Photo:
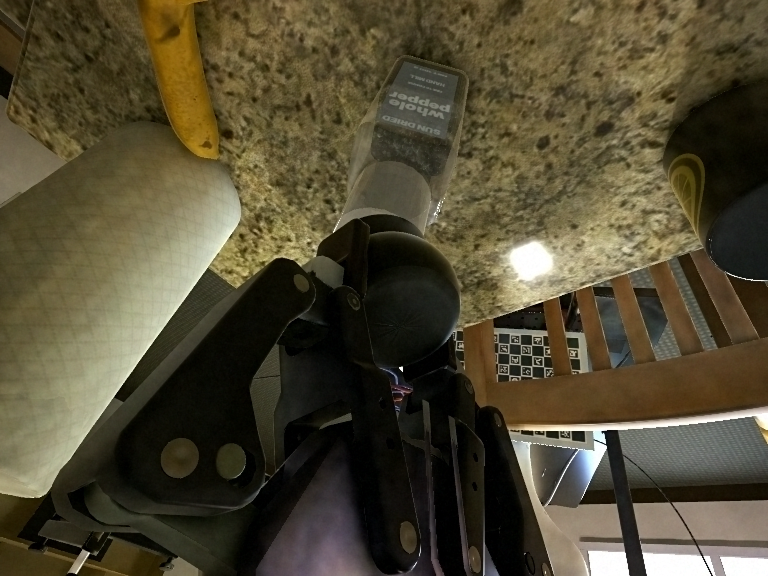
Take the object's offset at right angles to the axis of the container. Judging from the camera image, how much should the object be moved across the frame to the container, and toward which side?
3 mm toward the left
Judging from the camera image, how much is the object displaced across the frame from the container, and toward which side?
3 mm toward the right
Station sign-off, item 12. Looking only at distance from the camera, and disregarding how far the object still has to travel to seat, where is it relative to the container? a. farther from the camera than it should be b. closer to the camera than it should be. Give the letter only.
b
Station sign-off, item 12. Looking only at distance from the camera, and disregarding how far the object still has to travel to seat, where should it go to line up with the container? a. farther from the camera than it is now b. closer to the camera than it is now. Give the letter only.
a
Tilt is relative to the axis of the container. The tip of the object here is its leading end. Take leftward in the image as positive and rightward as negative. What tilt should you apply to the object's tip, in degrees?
-20°
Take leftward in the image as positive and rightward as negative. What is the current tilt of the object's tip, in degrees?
20°
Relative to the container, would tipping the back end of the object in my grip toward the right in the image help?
No
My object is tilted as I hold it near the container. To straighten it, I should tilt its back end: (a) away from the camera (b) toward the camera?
a
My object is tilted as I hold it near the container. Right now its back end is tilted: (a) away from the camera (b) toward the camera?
b
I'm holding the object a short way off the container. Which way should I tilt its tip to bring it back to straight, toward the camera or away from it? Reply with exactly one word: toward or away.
toward
